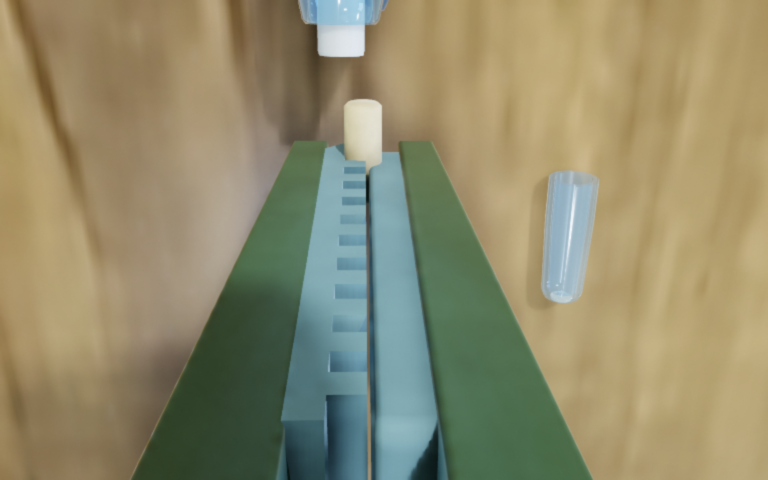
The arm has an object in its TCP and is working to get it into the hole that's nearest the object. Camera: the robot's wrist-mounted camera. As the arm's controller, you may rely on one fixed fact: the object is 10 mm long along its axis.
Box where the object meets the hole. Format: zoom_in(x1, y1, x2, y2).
zoom_in(250, 0, 450, 200)
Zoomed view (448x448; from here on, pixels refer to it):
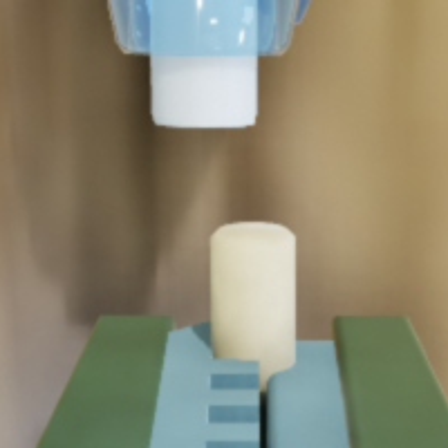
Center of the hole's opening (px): [204, 123]
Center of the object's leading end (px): [252, 231]
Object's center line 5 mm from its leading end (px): [253, 345]
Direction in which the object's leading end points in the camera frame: [0.00, -0.91, -0.41]
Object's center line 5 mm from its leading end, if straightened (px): [252, 348]
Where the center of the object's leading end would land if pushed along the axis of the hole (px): [252, 124]

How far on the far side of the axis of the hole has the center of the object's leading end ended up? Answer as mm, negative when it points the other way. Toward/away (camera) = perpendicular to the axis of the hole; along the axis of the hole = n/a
-0.6

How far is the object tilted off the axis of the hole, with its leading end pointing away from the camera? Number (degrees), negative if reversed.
-6.1

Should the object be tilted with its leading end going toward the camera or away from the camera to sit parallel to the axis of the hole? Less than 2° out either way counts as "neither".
Away

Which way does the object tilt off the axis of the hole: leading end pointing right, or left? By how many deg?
0.4° left

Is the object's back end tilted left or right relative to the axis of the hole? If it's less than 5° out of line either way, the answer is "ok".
ok
